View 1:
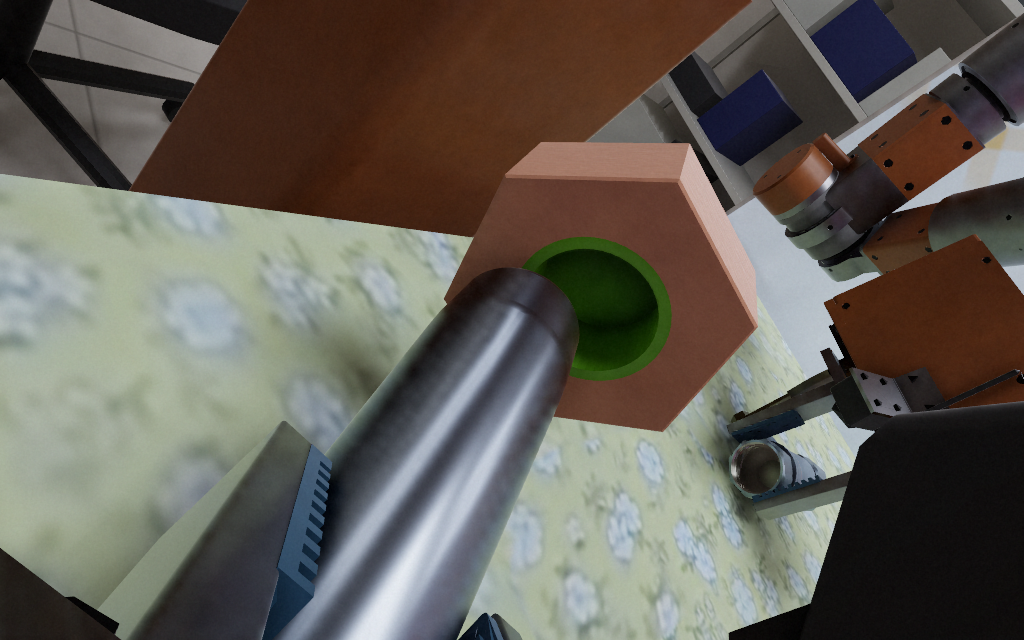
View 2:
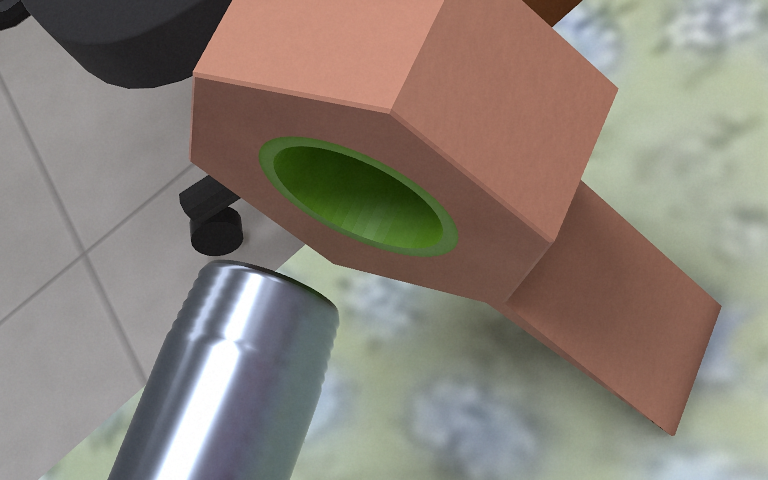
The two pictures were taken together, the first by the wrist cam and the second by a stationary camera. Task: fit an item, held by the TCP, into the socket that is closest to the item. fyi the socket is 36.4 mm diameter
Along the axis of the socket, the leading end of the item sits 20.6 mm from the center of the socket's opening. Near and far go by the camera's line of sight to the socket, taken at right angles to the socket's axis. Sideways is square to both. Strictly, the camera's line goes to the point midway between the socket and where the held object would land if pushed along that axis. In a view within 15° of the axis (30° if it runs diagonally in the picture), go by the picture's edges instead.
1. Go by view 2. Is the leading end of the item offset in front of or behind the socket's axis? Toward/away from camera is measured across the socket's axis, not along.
Behind

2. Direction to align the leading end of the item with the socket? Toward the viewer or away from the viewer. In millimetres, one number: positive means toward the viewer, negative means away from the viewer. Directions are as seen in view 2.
13

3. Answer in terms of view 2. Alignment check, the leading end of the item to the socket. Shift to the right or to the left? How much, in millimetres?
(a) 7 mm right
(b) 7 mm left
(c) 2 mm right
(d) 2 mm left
a

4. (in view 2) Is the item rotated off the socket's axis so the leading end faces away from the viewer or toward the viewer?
Toward

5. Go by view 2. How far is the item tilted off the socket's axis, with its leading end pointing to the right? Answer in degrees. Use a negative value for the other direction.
-5

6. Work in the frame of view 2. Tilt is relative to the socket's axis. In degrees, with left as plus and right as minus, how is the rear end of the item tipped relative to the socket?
-5°
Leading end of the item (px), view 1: [520, 319]
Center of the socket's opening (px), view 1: [588, 312]
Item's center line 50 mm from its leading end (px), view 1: [428, 471]
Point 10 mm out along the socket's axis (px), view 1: [580, 331]
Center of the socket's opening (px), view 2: [357, 199]
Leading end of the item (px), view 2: [272, 290]
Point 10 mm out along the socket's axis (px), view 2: [336, 242]
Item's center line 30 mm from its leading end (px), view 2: [218, 431]
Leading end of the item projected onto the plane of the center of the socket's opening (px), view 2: [315, 204]
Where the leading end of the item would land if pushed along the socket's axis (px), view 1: [543, 282]

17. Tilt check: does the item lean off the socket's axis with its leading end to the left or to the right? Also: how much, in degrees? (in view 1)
0°
